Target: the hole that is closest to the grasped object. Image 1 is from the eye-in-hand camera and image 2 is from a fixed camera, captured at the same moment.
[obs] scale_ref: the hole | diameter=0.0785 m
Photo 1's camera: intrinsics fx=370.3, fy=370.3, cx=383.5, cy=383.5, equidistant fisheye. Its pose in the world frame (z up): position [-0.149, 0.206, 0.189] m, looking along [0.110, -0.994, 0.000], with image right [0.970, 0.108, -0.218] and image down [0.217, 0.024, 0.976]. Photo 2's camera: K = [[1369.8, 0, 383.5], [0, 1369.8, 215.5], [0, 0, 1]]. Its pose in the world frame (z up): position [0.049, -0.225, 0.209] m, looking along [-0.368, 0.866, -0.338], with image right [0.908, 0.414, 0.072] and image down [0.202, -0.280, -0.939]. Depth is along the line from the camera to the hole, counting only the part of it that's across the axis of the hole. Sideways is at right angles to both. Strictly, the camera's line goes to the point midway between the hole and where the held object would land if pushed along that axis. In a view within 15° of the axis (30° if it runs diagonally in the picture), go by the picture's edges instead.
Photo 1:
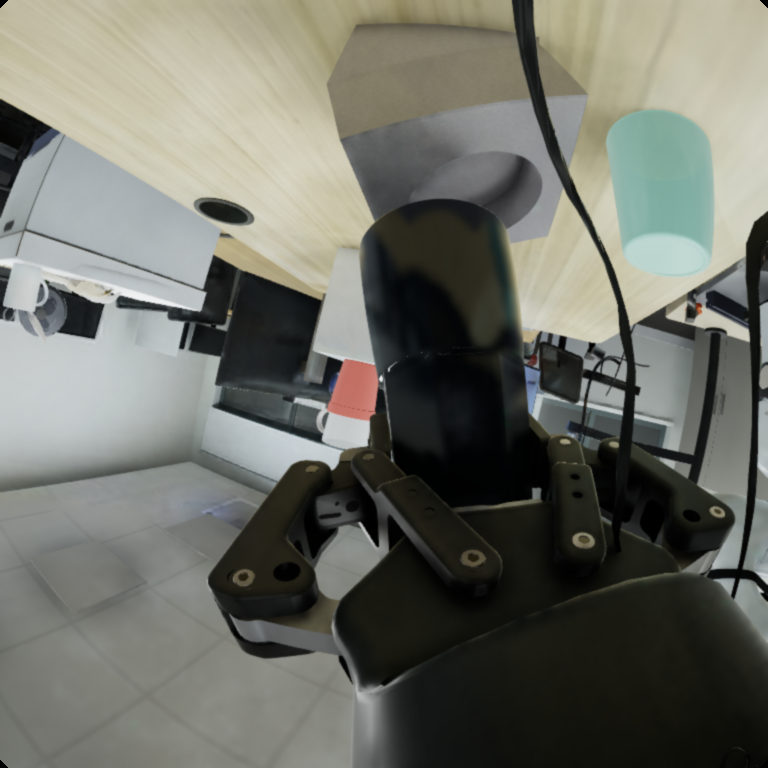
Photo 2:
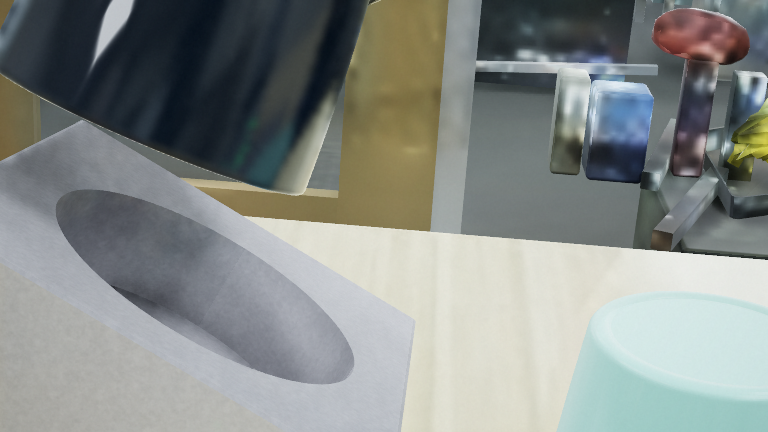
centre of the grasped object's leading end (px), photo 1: (434, 251)
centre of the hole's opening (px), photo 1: (476, 203)
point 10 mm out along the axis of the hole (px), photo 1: (482, 217)
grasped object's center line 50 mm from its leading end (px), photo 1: (447, 339)
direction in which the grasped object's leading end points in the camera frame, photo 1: [-0.05, -0.95, 0.32]
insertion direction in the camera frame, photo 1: [-0.20, -0.95, 0.22]
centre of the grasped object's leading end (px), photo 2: (148, 127)
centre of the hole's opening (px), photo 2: (209, 282)
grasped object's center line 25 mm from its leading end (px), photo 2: (191, 26)
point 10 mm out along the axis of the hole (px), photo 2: (231, 246)
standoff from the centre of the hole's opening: 24.3 mm
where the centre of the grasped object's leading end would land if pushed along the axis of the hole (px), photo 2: (98, 215)
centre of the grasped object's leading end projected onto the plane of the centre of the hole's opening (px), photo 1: (422, 216)
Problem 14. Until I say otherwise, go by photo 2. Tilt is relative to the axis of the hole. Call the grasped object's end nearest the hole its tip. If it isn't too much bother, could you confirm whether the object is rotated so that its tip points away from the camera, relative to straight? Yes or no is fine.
No
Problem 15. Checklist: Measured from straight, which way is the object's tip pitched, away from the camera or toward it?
The tip is pitched 8° toward the camera.
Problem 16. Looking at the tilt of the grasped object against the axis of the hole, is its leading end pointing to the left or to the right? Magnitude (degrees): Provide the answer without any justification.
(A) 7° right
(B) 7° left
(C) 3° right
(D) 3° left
A
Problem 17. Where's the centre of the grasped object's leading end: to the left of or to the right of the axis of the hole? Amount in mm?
left, 30.0 mm
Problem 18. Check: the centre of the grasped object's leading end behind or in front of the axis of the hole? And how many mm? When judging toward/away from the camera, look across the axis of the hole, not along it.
behind, 2.3 mm
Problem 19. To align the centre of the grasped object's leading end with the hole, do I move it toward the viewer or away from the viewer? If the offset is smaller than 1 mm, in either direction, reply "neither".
toward
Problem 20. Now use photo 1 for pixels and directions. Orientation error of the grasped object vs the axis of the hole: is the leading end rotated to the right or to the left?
right
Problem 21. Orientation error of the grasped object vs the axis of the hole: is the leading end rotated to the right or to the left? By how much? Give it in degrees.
right, 6°
